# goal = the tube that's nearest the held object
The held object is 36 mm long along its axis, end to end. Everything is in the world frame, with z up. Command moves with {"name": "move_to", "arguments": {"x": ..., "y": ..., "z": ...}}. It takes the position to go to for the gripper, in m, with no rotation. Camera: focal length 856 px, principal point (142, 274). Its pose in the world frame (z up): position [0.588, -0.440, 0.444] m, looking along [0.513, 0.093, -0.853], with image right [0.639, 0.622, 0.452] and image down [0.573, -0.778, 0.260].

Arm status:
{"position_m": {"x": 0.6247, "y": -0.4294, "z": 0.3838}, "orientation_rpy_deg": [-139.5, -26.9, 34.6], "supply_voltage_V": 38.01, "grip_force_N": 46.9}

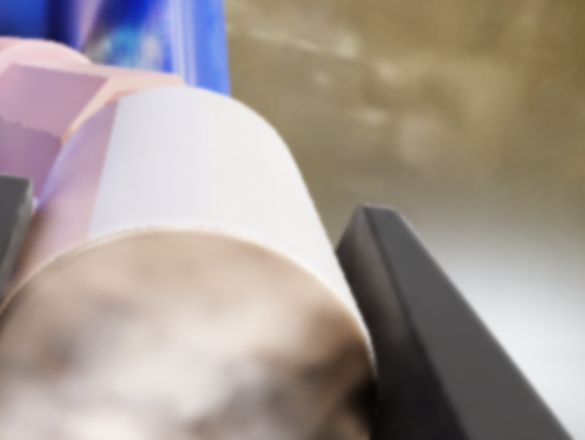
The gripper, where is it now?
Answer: {"x": 0.6247, "y": -0.4294, "z": 0.3838}
